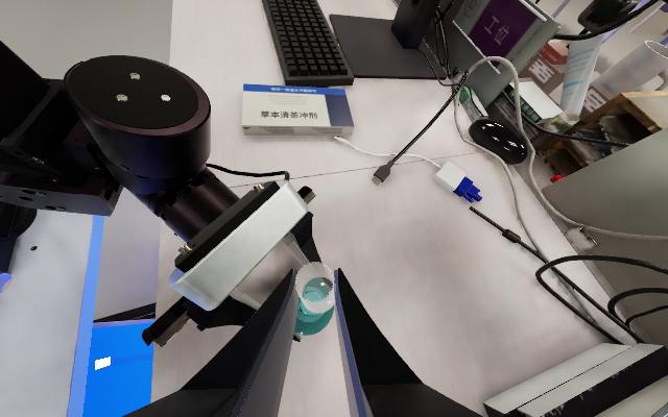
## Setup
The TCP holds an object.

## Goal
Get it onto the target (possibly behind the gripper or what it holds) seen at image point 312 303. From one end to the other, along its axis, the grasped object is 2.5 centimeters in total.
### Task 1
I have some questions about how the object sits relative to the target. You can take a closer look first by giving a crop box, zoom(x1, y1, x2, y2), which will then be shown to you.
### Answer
zoom(260, 250, 370, 360)
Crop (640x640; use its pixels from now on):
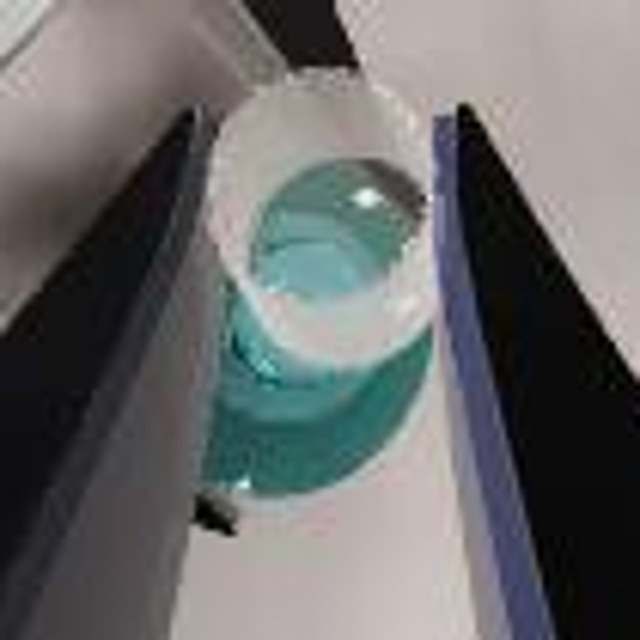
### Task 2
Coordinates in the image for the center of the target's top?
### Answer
(307, 308)
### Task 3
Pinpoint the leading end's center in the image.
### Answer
(346, 253)
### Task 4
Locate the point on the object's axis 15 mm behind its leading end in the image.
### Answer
(331, 212)
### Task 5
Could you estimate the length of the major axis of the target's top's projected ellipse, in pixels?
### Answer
138
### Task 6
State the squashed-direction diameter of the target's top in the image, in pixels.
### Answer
124
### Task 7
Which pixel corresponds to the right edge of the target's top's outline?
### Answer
(370, 309)
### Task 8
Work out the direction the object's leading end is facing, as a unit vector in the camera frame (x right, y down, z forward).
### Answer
[0.03, 0.58, 0.81]
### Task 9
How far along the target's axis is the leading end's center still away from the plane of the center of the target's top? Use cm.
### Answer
Hard to tell when looking along the axis: probably 2.2 to 3.9 cm. A side view would help.
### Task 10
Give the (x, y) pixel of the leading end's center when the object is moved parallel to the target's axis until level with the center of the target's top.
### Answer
(325, 267)
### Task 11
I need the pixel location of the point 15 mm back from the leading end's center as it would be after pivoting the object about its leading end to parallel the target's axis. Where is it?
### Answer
(363, 243)
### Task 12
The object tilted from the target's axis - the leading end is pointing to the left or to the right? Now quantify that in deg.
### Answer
11° right
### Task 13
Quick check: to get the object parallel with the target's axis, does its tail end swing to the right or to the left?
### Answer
Right
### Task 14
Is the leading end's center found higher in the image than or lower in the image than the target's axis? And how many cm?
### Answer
0.4 cm higher
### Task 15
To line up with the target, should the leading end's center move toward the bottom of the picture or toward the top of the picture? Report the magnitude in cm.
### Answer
0.4 cm down
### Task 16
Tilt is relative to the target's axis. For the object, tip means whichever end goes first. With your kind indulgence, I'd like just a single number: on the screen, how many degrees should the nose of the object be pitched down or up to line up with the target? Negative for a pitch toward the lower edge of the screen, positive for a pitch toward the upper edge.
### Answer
+10°
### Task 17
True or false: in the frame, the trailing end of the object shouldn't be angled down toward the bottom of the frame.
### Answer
False
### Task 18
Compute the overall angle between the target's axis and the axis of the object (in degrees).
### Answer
15
